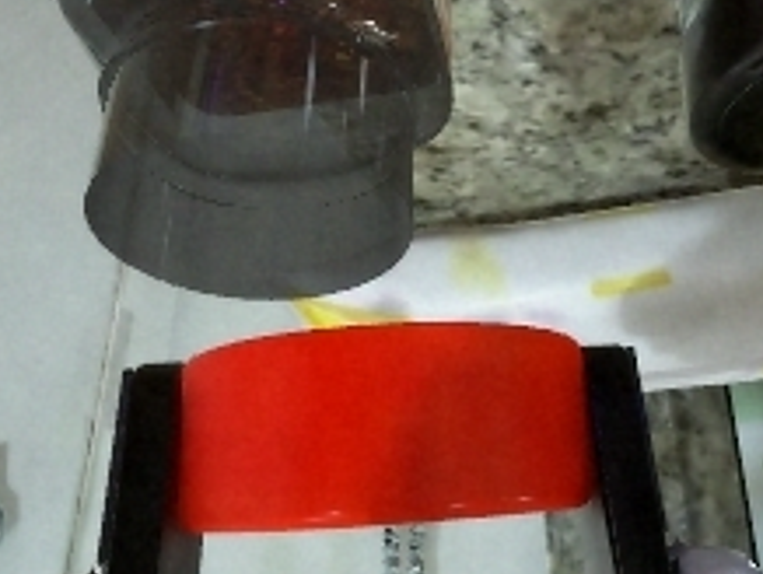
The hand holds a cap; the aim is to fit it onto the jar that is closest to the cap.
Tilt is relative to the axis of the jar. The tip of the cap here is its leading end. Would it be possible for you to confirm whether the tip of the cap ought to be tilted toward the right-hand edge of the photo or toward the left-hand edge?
It ought to be tilted toward the right-hand edge.
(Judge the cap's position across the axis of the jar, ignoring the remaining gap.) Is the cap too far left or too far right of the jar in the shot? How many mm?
Right, 21 mm
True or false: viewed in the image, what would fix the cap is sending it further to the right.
False
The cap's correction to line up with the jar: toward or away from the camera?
Away
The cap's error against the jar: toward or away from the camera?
Toward
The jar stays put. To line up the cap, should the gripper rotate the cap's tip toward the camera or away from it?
Rotate the tip 13.1° away from the camera.
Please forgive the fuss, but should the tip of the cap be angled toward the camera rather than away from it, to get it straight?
No
